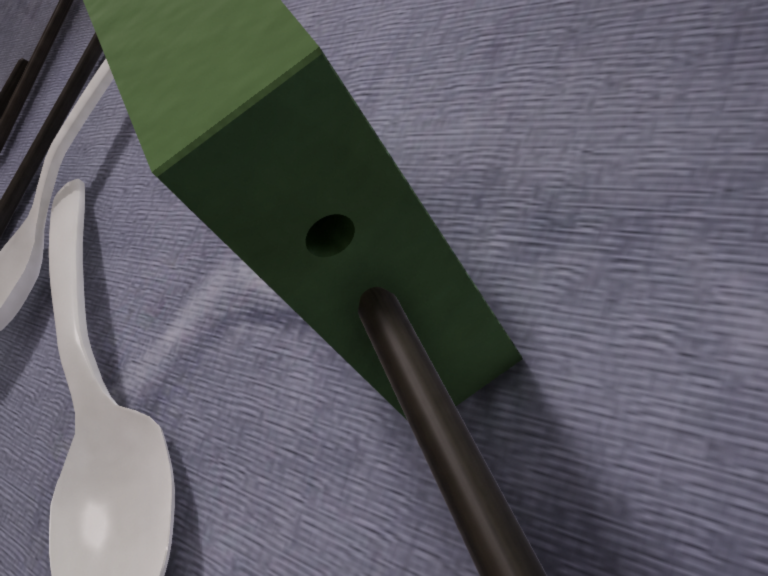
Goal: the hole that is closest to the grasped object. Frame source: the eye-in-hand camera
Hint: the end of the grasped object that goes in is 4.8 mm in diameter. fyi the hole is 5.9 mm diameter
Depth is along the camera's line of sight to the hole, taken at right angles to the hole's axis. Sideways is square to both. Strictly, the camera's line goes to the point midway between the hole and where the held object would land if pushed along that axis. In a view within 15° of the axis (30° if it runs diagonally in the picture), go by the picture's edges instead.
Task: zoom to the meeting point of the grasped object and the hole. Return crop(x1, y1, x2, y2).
crop(250, 170, 600, 520)
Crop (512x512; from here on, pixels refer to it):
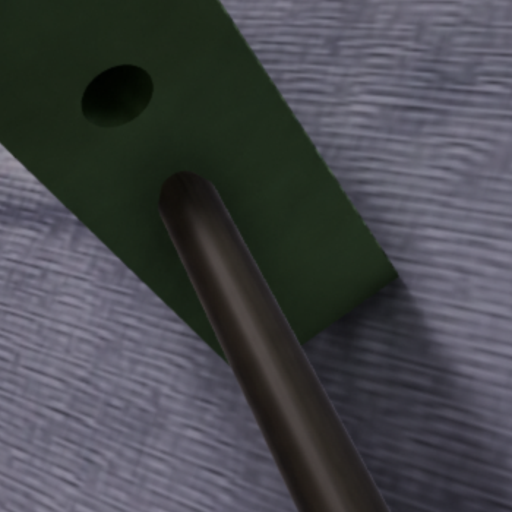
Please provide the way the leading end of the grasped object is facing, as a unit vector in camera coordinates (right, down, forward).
[-0.34, -0.64, 0.69]
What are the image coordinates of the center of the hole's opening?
(117, 96)
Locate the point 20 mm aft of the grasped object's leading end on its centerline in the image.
(286, 397)
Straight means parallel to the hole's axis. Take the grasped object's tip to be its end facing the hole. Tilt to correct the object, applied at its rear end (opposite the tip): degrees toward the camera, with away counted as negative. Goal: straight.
-1.6°
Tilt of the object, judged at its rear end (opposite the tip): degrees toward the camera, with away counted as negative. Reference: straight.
1.6°
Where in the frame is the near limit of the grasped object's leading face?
(169, 168)
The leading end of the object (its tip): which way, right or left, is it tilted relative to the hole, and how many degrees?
Right, 4.0°
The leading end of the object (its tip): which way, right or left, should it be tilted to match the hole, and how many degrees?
Left, 4.0°
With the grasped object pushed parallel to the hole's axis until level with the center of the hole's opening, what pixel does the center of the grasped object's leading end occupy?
(134, 114)
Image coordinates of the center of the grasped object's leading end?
(180, 186)
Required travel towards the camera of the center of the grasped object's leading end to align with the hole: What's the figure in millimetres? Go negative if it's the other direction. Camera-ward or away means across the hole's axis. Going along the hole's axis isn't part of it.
2.6
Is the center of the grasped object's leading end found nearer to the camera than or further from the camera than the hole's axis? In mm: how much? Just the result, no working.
Further, 2.6 mm
